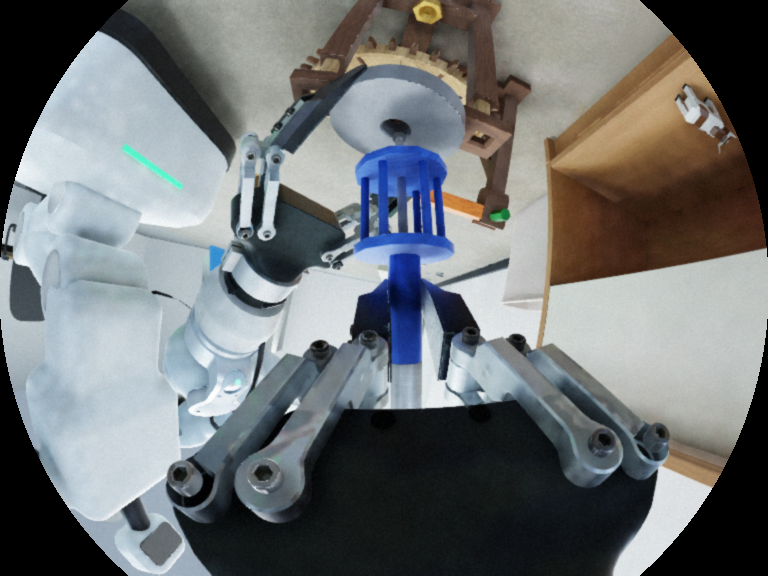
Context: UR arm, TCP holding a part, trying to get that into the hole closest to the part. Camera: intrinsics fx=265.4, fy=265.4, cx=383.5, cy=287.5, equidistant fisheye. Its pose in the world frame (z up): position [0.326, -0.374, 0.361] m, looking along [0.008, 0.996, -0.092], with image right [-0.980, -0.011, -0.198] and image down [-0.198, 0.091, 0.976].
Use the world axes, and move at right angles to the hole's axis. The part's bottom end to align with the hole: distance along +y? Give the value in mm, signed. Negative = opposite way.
-2.4
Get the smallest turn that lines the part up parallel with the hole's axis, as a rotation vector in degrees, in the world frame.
[0, 12, 0]
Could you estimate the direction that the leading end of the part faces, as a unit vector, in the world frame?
[0.21, 0.00, -0.98]
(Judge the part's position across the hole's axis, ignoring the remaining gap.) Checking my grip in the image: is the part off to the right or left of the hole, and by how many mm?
Right, 2.6 mm
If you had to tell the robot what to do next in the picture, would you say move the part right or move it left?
I'd say move it left.
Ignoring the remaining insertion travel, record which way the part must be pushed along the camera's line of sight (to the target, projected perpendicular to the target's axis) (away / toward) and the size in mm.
Toward, 2.1 mm
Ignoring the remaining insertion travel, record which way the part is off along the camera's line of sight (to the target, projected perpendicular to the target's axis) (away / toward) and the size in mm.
Away, 2.1 mm
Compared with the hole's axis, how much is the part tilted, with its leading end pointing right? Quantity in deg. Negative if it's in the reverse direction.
-12
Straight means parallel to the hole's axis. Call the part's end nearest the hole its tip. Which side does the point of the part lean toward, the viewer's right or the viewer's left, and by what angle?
The viewer's left, 12°
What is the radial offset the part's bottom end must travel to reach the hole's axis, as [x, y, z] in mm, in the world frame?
[2.4, -2.4, 0.0]
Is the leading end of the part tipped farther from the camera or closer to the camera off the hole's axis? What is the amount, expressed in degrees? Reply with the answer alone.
farther, 1 deg
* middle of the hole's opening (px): (395, 129)
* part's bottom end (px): (398, 133)
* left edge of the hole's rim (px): (380, 125)
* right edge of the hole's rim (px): (410, 132)
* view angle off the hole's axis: 51 deg
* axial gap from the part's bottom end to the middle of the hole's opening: 1.0 mm
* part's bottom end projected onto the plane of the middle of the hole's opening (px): (399, 132)
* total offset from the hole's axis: 3.3 mm
